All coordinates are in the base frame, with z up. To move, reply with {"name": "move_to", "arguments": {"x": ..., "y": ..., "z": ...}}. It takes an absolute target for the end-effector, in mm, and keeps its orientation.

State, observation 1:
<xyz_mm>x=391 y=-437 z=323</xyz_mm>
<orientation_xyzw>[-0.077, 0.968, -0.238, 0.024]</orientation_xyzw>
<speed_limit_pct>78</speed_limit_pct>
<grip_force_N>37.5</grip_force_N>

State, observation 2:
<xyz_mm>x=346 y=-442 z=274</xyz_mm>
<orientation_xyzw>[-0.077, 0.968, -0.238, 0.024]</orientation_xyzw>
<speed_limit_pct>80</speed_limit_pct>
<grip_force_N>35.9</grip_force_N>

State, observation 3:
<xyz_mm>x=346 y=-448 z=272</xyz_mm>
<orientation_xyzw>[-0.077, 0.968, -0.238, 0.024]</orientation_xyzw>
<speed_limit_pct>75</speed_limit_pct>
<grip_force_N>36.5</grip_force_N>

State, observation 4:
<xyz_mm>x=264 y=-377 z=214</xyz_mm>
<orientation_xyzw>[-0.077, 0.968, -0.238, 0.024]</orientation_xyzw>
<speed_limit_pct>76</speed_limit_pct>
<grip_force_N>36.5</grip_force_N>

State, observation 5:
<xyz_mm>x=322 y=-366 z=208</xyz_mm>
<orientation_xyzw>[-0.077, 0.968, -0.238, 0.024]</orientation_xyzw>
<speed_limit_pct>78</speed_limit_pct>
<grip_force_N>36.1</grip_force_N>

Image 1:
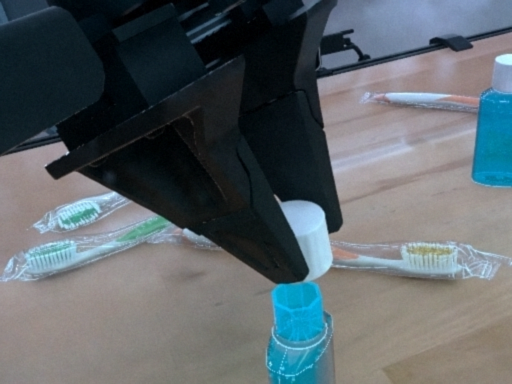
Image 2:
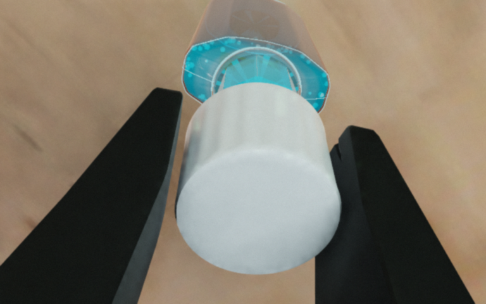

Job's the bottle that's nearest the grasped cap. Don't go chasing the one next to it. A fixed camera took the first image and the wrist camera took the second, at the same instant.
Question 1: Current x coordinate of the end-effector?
322
